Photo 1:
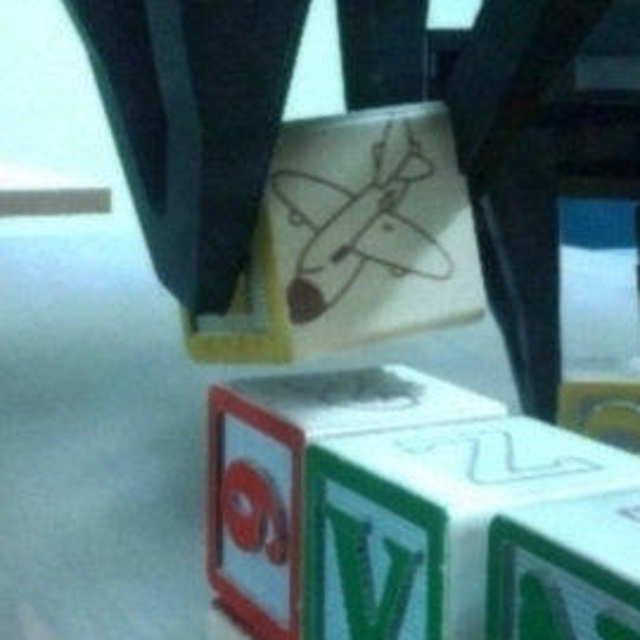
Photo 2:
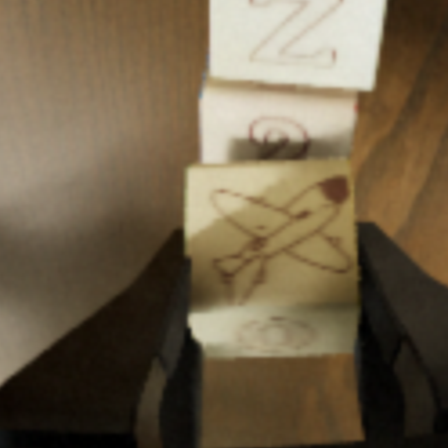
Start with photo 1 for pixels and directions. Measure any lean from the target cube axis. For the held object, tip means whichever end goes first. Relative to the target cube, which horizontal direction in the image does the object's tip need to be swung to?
Left
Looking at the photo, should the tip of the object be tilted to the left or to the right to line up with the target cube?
To the left.
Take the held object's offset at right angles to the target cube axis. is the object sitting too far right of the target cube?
no
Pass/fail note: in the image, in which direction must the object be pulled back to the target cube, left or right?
Right
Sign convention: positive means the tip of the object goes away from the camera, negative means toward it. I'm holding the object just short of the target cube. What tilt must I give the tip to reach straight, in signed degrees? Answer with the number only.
5.6
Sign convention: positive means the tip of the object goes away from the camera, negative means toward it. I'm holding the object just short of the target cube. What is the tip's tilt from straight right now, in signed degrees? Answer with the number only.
-5.6
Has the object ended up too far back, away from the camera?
Yes
